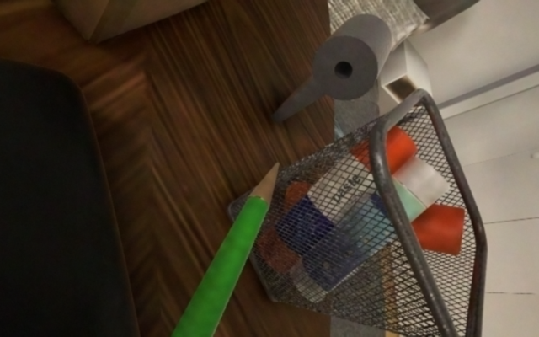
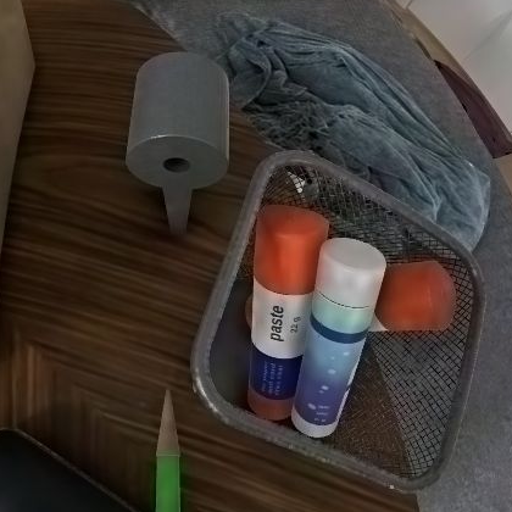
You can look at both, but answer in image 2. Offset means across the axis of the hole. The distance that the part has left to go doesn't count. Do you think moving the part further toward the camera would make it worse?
No
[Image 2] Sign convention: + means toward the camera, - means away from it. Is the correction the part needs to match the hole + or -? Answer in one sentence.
The correction is +.
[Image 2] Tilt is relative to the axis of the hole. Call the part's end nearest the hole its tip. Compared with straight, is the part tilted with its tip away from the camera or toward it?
It's tilted with its tip away from the camera.
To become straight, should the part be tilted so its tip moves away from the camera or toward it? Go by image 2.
It should be tilted so its tip moves toward the camera.
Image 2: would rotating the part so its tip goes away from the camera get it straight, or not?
no
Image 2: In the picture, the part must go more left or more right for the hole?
More left
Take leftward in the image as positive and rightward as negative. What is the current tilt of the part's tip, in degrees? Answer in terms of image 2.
4.2°
